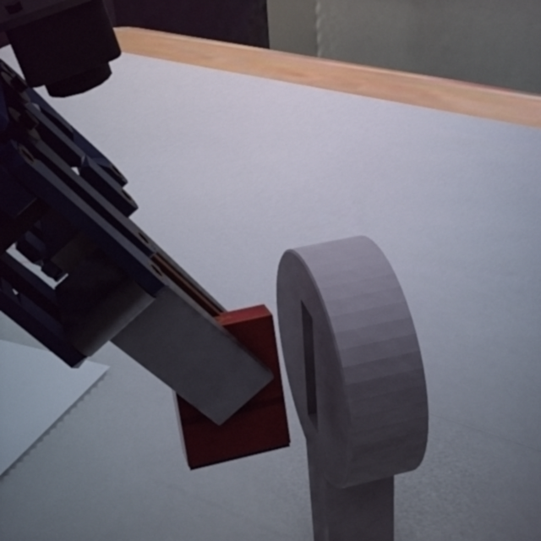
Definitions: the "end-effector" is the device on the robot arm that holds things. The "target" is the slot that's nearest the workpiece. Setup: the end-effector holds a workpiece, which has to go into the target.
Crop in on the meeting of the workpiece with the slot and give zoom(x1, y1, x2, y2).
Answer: zoom(110, 240, 360, 490)
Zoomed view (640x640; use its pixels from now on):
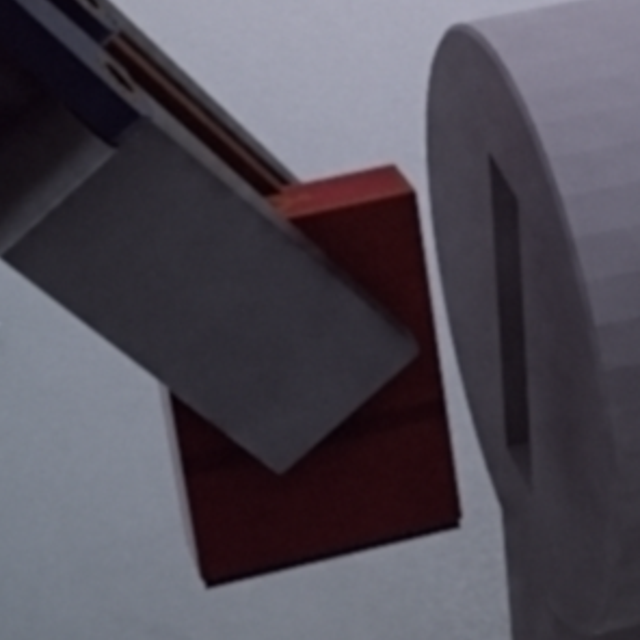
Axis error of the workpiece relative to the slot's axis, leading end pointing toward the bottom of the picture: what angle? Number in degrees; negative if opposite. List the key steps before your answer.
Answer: Leading end at (430, 346)
30 mm back along its center line: (181, 403)
If it were straight, that would be at (181, 401)
The difference has a component of 2.3 px toward the bottom of the picture
At about 8.71 px/mm, that's 2.3 / 8.71 = 0.3 mm
Its tail end leans asin(0.3 / 30) = 1° that way, so its leading end points toward the top of the picture
Final answer: -1
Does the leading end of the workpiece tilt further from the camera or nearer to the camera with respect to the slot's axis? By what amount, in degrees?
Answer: 1° nearer
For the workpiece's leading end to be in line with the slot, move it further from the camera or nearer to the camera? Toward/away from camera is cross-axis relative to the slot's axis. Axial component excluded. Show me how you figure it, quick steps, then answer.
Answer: Leading end at (430, 346), slot at (511, 328)
Gap along the axis ≈ 12.5 mm
Pushed straight in, it lands at (531, 324)
Its miss has a component of 20.7 px nearer to the camera
Scale that way ≈ 1.88 px/mm
Offset = 20.7 / 1.88 = 11.0 mm
Final answer: Further
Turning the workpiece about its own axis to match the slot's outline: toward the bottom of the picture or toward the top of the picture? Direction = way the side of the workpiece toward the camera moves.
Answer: Down
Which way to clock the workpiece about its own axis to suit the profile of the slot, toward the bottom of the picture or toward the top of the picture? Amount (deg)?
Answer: 12° down
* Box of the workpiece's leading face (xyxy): [395, 162, 465, 528]
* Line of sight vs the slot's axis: 77°
